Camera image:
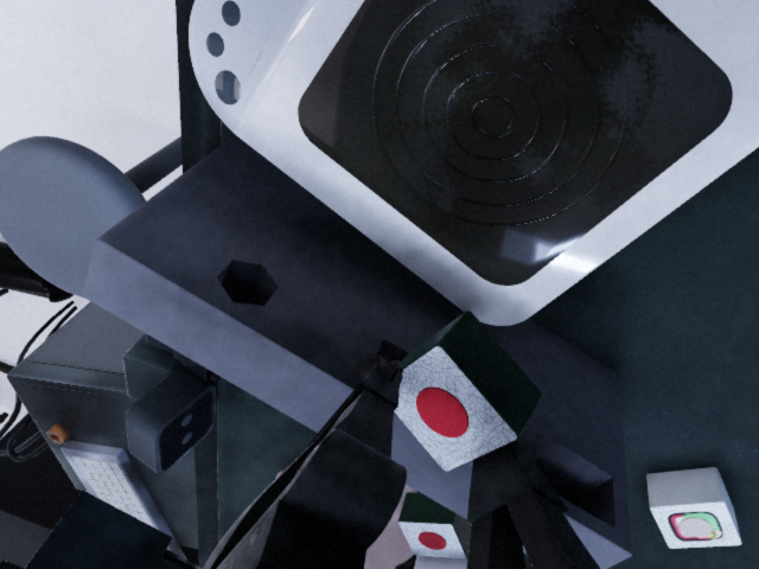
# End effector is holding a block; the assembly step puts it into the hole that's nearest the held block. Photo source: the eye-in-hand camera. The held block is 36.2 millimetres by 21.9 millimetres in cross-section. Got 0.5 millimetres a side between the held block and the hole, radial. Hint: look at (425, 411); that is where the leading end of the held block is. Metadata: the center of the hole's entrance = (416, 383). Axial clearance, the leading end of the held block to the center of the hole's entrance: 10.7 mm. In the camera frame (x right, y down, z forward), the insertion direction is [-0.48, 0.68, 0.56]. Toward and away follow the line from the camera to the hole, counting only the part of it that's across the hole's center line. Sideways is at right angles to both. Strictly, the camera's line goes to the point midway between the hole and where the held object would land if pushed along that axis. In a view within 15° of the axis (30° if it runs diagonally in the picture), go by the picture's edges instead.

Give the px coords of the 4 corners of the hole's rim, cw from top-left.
(383, 338), (462, 385), (451, 431), (365, 380)
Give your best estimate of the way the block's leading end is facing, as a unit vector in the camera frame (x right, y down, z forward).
[-0.56, 0.54, 0.62]
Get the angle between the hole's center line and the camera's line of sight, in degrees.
44.0
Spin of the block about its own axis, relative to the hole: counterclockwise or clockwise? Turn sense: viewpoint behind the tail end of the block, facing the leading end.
Clockwise
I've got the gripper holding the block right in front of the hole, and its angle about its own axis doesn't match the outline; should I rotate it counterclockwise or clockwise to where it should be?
Rotate it 16.9° counterclockwise.
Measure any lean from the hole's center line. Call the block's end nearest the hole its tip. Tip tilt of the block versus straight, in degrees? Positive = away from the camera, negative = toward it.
+2.8°
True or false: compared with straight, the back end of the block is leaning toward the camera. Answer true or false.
true
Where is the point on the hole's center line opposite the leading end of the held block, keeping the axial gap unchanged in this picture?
(430, 368)
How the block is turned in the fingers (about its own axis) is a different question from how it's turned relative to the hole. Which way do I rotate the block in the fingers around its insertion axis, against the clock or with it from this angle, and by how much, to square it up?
Against the clock, 20.1°
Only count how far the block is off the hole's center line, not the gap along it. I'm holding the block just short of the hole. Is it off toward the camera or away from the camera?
It's off toward the camera.
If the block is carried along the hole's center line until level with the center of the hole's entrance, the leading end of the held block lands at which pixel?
(410, 426)
